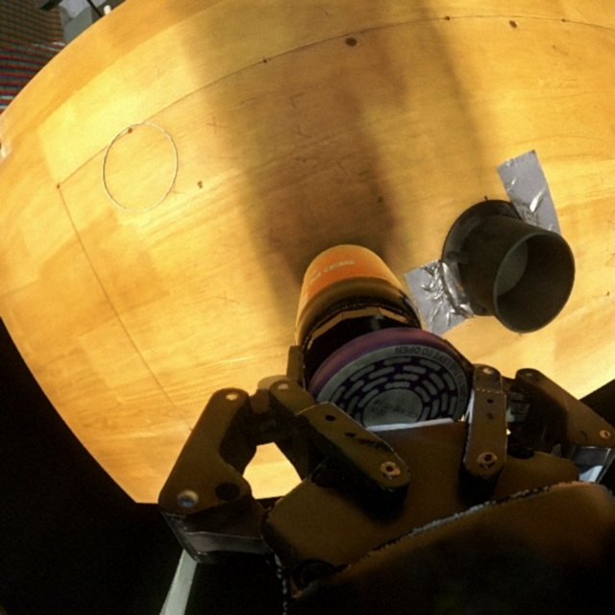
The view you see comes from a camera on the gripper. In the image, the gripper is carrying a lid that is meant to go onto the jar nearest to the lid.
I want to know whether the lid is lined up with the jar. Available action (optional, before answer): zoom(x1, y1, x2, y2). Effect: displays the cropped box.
zoom(200, 250, 490, 540)
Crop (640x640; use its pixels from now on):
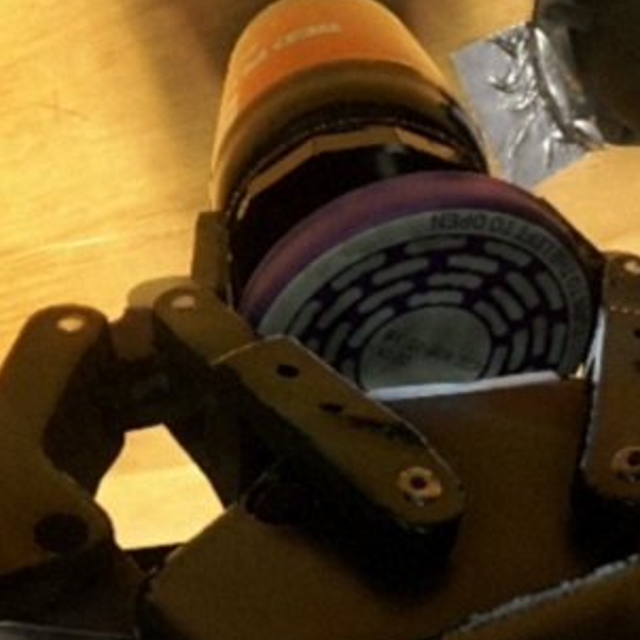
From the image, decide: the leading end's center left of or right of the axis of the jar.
right
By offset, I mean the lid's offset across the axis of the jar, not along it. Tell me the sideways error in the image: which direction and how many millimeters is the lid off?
Right, 6.0 mm
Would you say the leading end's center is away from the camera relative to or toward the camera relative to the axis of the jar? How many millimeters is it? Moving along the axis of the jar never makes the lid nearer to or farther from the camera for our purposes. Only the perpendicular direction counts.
away, 2.3 mm
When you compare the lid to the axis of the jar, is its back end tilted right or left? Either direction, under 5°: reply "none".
none
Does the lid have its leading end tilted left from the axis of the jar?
yes
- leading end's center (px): (416, 334)
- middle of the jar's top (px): (370, 275)
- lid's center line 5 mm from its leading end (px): (422, 351)
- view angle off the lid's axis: 42°
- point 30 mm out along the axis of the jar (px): (390, 374)
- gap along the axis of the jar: 18.6 mm
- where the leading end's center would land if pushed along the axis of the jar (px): (400, 277)
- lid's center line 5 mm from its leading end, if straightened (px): (420, 351)
